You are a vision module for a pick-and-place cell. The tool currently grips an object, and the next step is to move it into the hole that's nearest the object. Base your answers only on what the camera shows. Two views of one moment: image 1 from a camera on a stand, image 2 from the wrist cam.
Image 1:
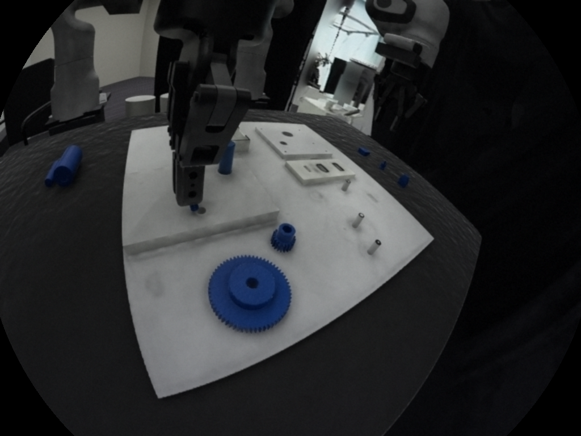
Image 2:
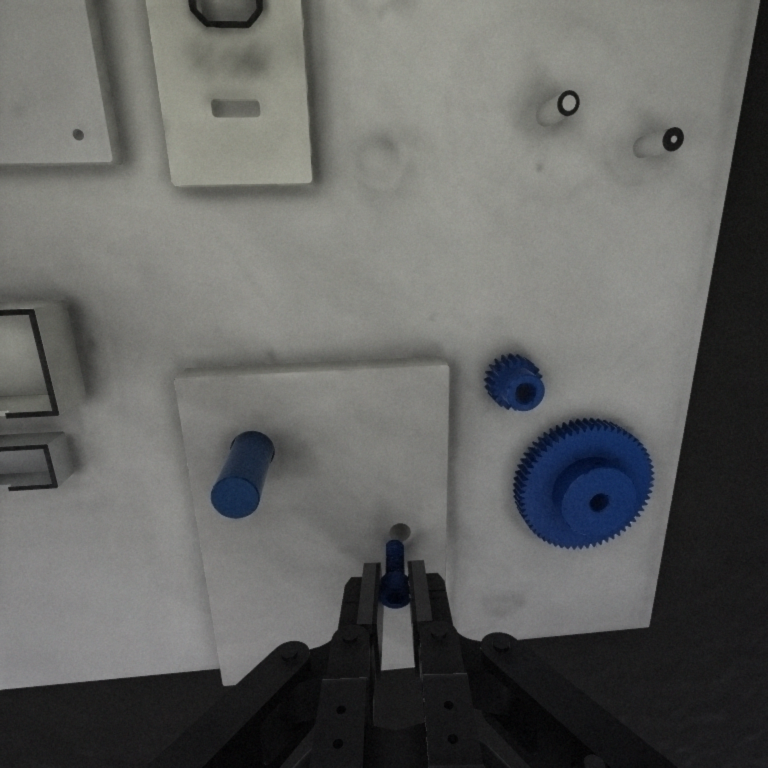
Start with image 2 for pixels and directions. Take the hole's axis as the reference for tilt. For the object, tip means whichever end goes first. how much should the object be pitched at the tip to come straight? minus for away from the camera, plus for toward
-9°

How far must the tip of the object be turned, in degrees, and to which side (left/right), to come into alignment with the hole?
8 degrees, left

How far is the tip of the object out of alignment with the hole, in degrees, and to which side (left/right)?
8 degrees, right

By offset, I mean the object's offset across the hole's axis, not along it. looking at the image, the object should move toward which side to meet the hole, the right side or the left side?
the right side

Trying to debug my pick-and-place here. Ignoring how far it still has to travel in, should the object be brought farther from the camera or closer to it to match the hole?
Closer

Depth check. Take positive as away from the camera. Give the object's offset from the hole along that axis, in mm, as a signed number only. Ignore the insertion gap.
+4.9

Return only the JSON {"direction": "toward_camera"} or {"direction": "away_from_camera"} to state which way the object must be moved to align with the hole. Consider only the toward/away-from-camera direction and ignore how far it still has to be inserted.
{"direction": "toward_camera"}
